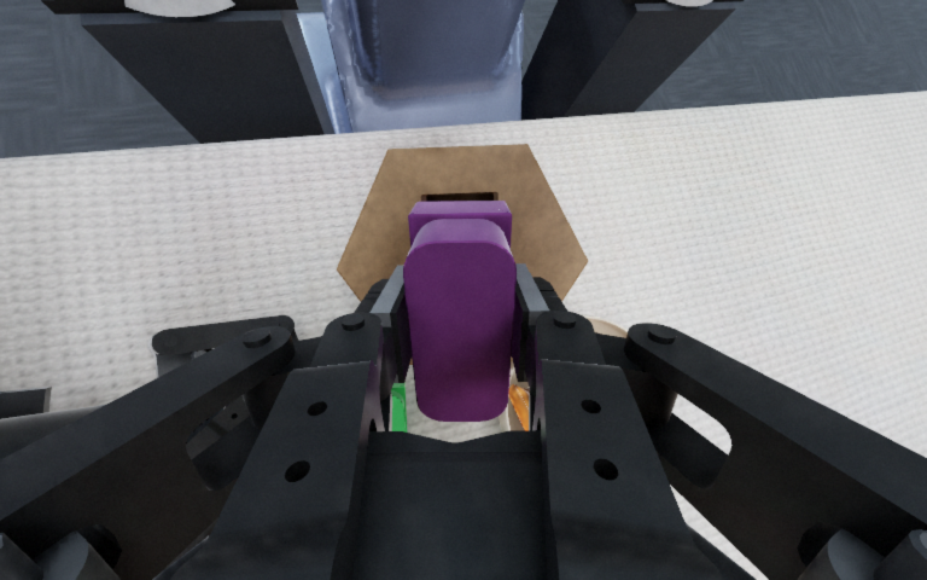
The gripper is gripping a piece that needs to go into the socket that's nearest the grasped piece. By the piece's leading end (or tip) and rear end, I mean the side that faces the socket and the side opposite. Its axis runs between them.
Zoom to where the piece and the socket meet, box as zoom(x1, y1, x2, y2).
zoom(290, 160, 570, 440)
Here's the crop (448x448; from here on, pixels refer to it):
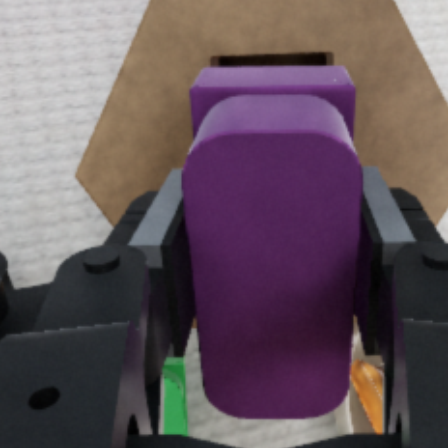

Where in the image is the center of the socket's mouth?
(275, 169)

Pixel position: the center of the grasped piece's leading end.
(275, 199)

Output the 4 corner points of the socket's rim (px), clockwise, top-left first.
(209, 56), (333, 51), (334, 270), (224, 273)

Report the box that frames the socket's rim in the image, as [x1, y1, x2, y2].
[209, 51, 334, 273]

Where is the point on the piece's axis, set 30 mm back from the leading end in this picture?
(274, 267)

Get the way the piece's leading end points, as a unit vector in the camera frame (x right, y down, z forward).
[0.00, -0.45, 0.89]

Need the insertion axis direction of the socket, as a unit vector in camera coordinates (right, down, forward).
[0.00, -0.29, 0.96]

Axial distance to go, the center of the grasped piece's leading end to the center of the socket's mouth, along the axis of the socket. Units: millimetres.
Unclear when looking along the axis: about 19 to 36 mm. A side view would settle it.

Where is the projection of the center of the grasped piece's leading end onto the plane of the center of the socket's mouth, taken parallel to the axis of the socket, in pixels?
(276, 169)

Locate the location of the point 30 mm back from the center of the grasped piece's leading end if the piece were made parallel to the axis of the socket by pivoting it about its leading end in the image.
(275, 242)

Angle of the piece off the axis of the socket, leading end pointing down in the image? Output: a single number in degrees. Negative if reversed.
-10
